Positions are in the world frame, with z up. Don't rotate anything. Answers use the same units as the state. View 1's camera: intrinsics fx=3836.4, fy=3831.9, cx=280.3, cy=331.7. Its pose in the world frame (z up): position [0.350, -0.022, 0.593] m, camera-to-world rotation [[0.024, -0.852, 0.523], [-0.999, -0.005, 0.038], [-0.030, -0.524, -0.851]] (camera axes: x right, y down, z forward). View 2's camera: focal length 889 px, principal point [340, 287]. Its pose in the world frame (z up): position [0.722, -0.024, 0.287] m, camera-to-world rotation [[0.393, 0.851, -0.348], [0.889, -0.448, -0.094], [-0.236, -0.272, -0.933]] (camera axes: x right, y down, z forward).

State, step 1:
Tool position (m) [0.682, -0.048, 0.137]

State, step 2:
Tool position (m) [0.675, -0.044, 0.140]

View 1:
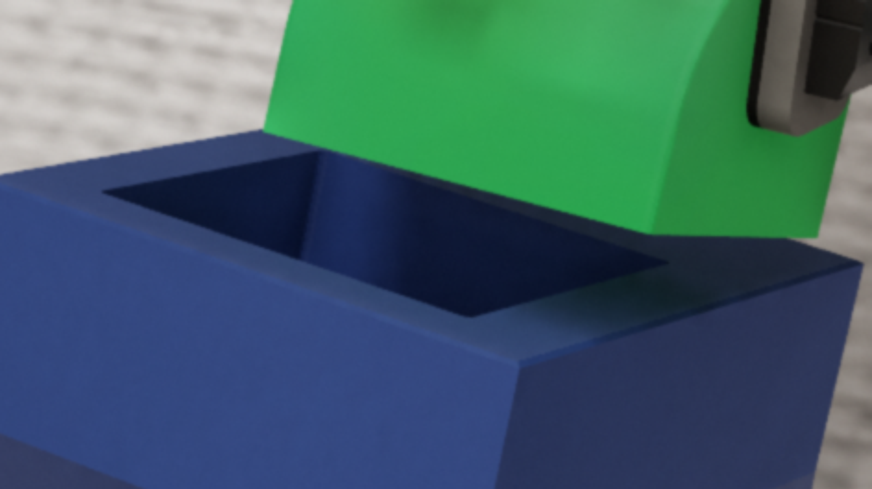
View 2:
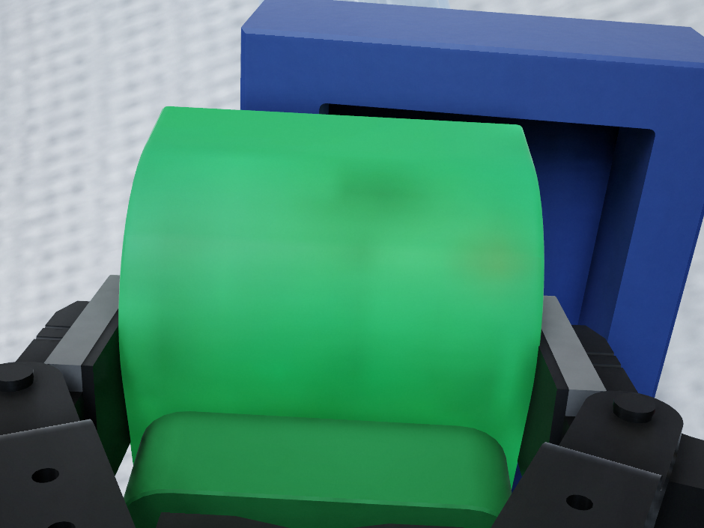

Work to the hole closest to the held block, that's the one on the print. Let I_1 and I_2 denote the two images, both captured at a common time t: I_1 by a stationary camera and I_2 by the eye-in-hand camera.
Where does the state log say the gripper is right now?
[0.675, -0.044, 0.140]

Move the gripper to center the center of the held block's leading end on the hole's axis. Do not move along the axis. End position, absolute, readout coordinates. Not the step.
[0.690, -0.024, 0.131]

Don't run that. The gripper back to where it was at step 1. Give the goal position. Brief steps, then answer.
Now at [0.675, -0.044, 0.140]
Move by [0.007, -0.004, -0.003]
x: 0.675 + 0.007 = 0.682
y: -0.044 - 0.004 = -0.048
z: 0.140 - 0.003 = 0.137
So: [0.682, -0.048, 0.137]
